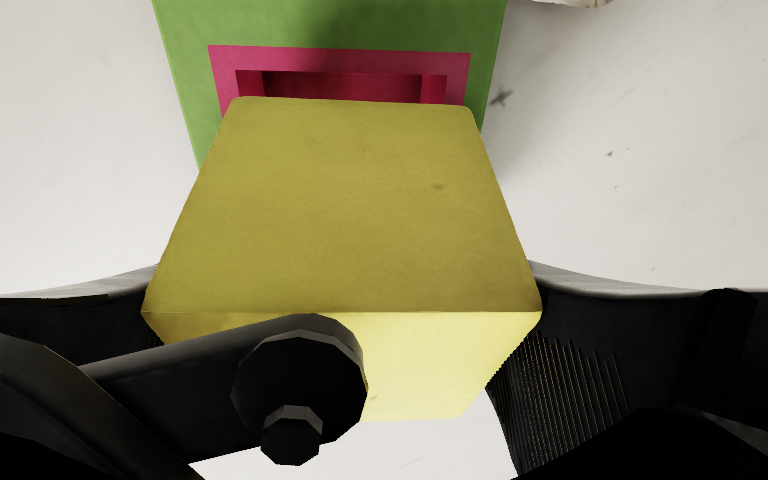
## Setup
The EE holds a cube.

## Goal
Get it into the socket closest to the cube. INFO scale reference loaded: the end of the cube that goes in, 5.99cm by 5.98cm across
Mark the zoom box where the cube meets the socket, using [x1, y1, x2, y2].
[140, 20, 540, 420]
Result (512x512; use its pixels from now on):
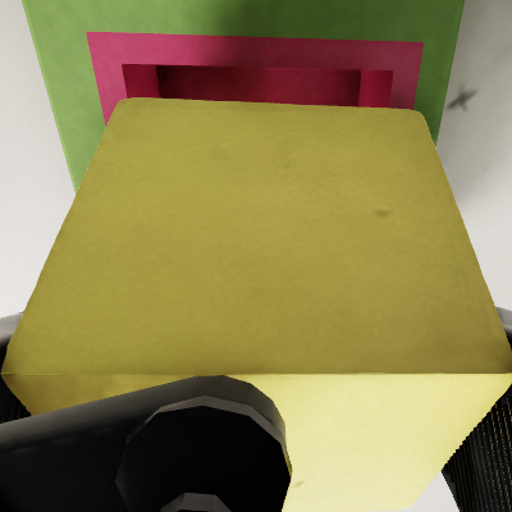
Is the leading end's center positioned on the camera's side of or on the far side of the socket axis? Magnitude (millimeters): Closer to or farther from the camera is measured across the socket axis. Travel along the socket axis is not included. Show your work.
Leading end at [273, 217], socket at [263, 192]
Gap along the axis ≈ 10.0 mm
Pushed straight in, it lands at [271, 199]
Its miss has a component of 6.7 px away from the camera
Scale that way ≈ 3.53 px/mm
Offset = 6.7 / 3.53 = 1.9 mm
Answer: 1.9 mm to the far side
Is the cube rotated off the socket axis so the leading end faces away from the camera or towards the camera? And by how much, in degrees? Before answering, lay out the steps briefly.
If it were straight, the cube would be seen about 28° from end-on
It's seen about 41° from end-on
Its back end leans 41 - 28 = 13° away from the camera, so its leading end points towards the camera
Answer: 13° towards
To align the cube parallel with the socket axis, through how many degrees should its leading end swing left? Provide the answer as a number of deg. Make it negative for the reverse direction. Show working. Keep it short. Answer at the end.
Leading end at [273, 217]
30 mm back along its center line: [271, 315]
If it were straight, that would be at [277, 290]
The difference has a component of 7.4 px left
At about 5.07 px/mm, that's 7.4 / 5.07 = 1.5 mm
Its back end leans asin(1.5 / 30) = 3° that way, so its leading end points right
Answer: 3
